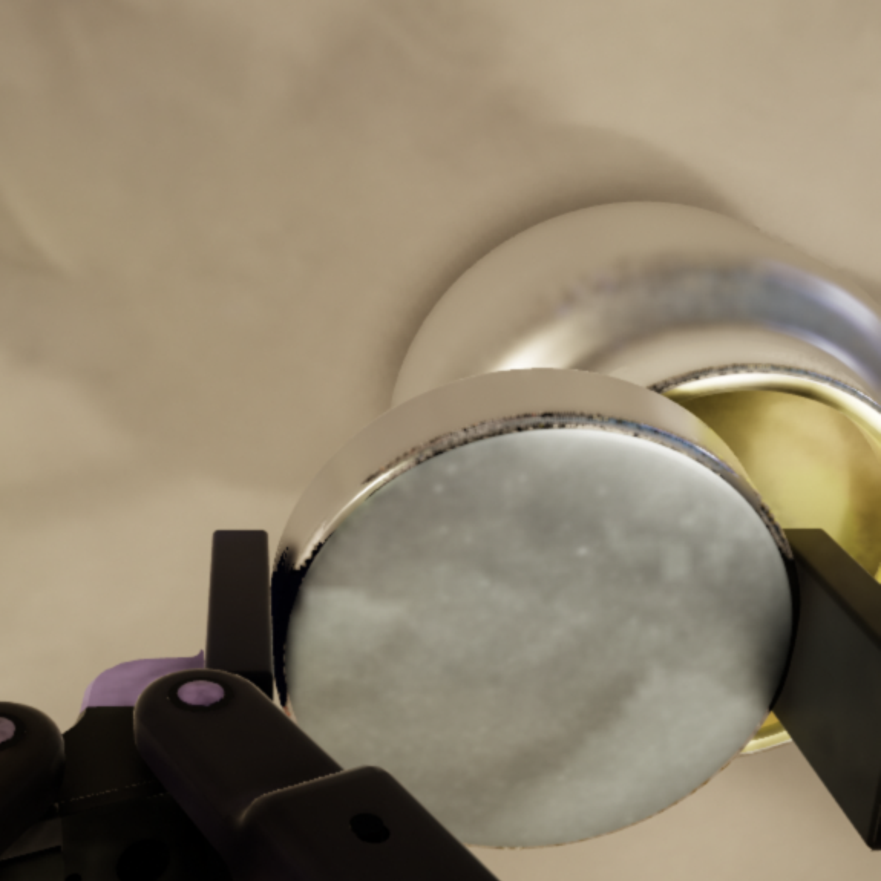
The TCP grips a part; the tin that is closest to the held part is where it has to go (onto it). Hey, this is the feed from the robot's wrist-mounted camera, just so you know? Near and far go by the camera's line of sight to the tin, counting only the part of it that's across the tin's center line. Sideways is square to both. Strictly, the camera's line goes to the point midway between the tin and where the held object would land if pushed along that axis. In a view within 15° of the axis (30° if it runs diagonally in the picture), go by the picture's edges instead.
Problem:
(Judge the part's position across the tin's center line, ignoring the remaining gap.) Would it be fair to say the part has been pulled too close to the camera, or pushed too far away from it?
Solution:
pulled
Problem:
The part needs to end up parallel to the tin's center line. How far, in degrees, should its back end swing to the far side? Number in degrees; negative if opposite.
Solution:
-5
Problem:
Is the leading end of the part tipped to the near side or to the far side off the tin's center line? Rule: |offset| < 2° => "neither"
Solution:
near side
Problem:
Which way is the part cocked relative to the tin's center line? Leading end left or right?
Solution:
right
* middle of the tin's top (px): [727, 576]
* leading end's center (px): [517, 594]
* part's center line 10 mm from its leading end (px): [532, 639]
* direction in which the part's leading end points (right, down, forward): [-0.02, -0.46, 0.89]
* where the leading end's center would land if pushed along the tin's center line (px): [509, 573]
